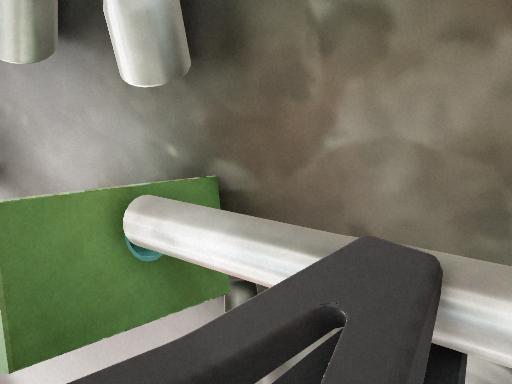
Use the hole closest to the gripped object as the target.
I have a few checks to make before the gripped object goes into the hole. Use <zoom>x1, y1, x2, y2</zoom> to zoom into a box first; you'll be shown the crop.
<zoom>10, 94, 300, 384</zoom>
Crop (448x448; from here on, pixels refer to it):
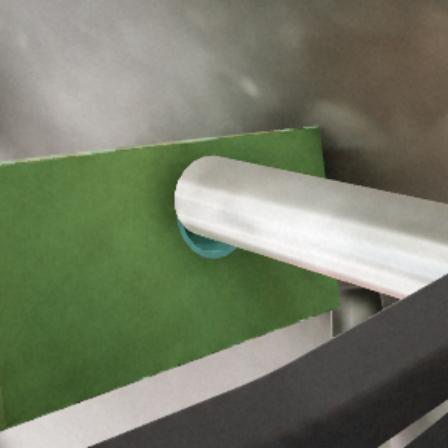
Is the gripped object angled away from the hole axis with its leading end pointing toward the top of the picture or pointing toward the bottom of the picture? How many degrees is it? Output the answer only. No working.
Up, 10°
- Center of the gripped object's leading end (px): [203, 194]
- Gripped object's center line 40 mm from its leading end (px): [382, 241]
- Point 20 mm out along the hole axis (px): [305, 205]
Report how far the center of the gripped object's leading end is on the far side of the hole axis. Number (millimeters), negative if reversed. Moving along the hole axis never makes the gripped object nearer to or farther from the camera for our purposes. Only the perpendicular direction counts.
-6
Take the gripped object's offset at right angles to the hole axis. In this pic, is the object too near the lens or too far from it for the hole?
Too near
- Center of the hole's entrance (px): [214, 208]
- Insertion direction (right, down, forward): [-0.79, 0.06, 0.61]
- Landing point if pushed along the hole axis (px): [188, 194]
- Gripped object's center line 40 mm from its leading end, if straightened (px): [410, 183]
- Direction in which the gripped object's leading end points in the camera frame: [-0.70, -0.12, 0.70]
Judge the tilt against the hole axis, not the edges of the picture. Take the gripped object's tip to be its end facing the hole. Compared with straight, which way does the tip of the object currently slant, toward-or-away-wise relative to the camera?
Away from the camera
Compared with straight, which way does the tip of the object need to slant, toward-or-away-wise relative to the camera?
Toward the camera
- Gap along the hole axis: 4 mm
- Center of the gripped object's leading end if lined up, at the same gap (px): [230, 208]
